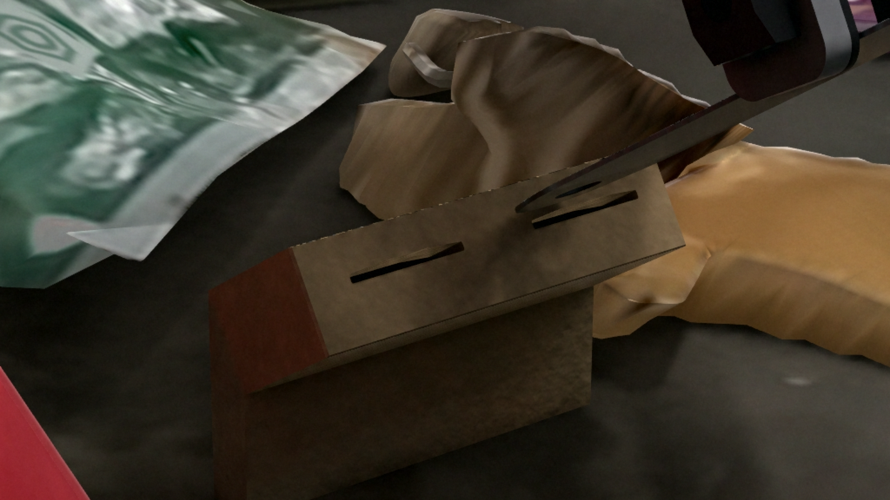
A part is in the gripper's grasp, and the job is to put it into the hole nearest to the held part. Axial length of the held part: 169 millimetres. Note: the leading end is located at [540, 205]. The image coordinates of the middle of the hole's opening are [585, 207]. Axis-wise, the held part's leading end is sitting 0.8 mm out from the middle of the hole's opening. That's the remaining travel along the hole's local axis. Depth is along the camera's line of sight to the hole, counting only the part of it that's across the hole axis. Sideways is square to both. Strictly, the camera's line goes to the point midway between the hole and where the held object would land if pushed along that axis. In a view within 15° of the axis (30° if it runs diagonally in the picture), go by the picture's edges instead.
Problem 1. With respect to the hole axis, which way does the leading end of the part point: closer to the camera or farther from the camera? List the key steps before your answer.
If it were straight, the part would be seen about 35° from end-on
It's seen about 38° from end-on
Its rear end leans 38 - 35 = 3° farther from the camera, so its leading end points closer to the camera
Answer: Closer

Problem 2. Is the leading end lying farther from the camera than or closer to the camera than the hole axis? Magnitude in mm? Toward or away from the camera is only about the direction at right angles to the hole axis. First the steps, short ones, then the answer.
Leading end at [540, 205], hole at [585, 207]
Gap along the axis ≈ 0.8 mm
Pushed straight in, it lands at [538, 206]
Its miss has a component of 41.8 px closer to the camera
Scale that way ≈ 4.83 px/mm
Offset = 41.8 / 4.83 = 8.7 mm
Answer: 8.7 mm closer

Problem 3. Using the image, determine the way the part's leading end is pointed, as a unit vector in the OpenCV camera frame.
[-0.53, 0.26, 0.81]

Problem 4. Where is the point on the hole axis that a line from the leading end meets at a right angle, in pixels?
[587, 206]
